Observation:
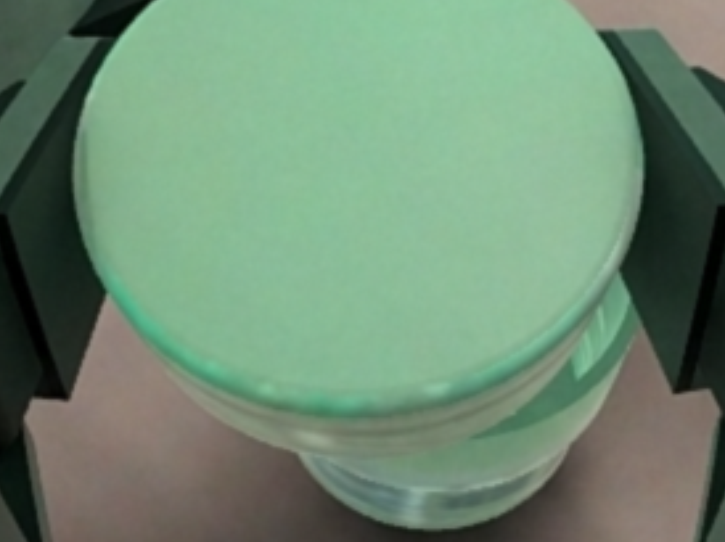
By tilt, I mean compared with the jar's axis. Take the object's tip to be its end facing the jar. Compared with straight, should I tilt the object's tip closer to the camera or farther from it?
Closer to the camera.
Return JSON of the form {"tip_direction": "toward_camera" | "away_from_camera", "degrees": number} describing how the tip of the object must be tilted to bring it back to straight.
{"tip_direction": "toward_camera", "degrees": 9}
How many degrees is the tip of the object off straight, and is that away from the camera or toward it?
9°, away from the camera
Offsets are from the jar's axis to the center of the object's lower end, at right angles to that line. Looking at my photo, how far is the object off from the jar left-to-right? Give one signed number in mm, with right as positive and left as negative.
-9.4 mm
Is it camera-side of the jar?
Yes.
